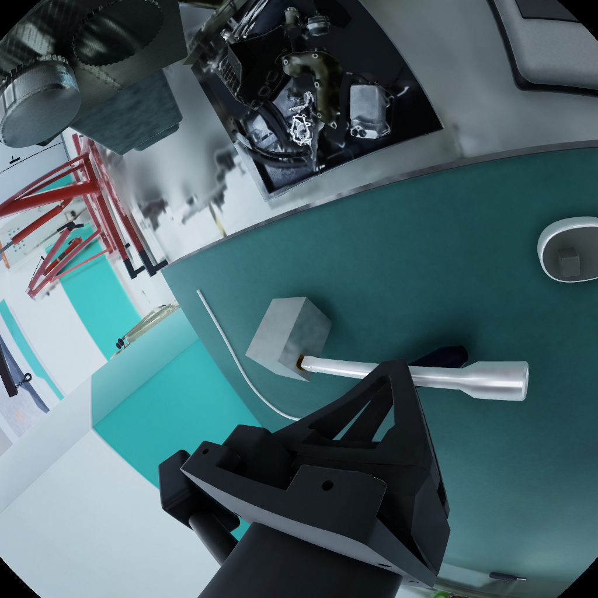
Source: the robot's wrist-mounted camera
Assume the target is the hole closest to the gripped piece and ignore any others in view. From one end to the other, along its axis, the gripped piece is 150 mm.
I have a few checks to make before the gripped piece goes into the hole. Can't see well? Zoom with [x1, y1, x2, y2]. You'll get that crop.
[280, 320, 380, 420]
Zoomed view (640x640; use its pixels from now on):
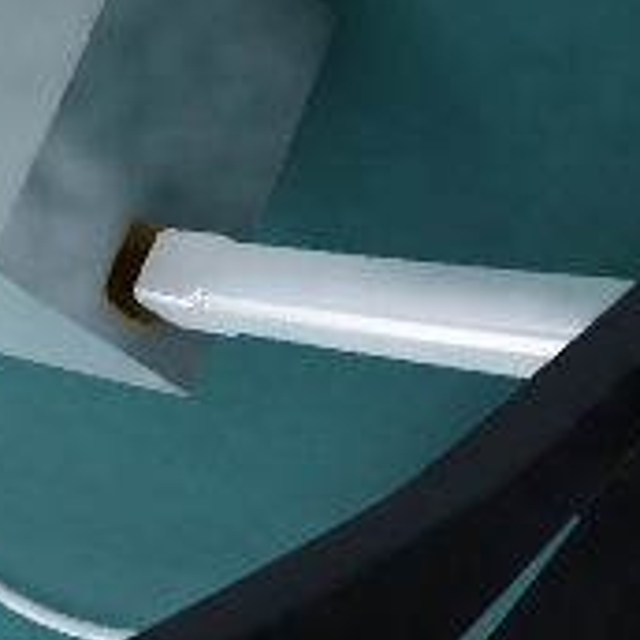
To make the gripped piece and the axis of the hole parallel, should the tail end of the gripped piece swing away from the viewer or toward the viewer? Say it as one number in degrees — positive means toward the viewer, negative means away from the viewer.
-9
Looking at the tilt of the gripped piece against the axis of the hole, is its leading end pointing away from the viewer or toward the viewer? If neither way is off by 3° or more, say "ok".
away
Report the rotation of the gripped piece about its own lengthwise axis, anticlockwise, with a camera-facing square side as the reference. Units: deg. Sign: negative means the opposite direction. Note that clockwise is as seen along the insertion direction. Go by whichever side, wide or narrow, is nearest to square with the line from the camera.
-19
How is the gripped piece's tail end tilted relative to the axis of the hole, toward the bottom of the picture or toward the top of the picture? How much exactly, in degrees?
up, 1°
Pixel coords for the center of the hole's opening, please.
[144, 274]
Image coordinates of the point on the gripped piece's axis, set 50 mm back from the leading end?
[485, 319]
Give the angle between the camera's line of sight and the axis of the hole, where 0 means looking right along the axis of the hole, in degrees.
46°
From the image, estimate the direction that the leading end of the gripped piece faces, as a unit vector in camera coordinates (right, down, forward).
[-0.59, 0.10, 0.80]
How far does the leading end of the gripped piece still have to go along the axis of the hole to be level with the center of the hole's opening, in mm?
3.2 mm
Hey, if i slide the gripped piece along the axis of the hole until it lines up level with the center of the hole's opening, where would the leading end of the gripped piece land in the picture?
[148, 274]
